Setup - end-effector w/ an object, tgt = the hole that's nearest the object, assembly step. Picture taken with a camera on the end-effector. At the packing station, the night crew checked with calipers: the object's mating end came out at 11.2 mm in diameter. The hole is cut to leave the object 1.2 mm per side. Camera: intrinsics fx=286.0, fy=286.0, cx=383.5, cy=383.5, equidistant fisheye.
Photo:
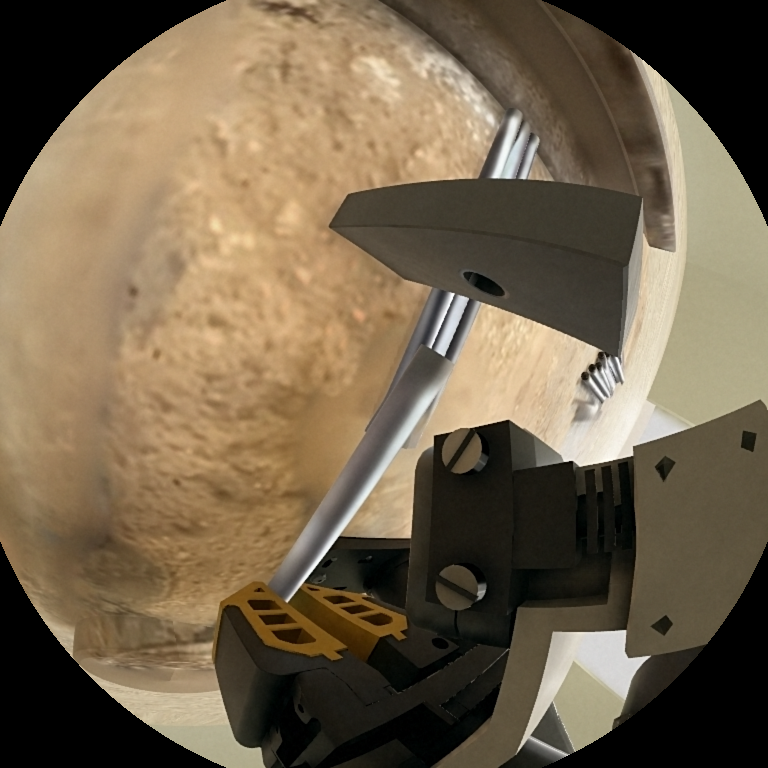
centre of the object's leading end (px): [438, 354]
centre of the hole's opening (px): [483, 284]
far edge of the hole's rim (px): [480, 289]
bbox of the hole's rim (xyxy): [462, 271, 504, 296]
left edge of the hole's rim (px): [462, 273]
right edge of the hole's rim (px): [504, 295]
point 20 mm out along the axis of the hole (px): [453, 343]
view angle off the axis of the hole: 72°
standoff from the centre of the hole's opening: 25.0 mm
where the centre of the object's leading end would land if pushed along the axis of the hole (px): [476, 279]
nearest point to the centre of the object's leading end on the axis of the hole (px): [445, 358]
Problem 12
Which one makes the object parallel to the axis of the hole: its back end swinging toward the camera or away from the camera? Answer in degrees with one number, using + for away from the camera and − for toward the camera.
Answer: 3
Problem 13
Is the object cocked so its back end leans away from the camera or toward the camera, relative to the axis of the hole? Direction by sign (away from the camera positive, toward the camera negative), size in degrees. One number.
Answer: -3
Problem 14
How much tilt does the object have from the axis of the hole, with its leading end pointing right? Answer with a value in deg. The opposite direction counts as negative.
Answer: 4
